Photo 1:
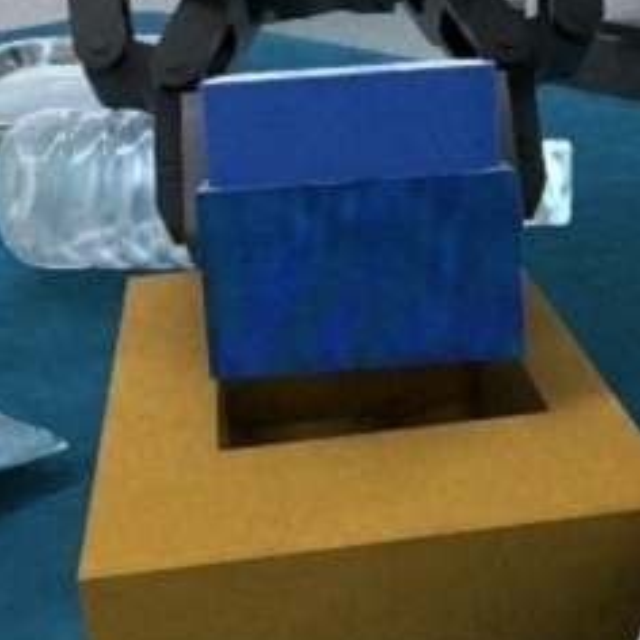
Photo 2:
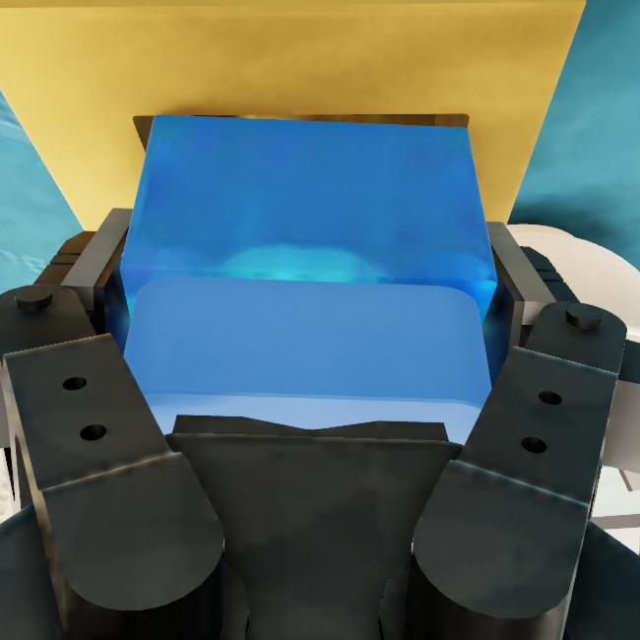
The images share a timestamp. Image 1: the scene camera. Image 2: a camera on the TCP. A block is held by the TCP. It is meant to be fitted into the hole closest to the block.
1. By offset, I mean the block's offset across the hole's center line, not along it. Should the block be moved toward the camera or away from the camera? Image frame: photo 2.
away from the camera
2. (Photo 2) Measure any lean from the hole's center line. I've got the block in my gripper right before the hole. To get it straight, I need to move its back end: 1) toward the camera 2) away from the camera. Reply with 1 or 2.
2
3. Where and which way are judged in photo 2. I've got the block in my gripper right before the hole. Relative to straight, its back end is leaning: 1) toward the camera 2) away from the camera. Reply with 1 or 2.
1
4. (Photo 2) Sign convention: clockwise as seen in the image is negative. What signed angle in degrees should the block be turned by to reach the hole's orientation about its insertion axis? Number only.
5
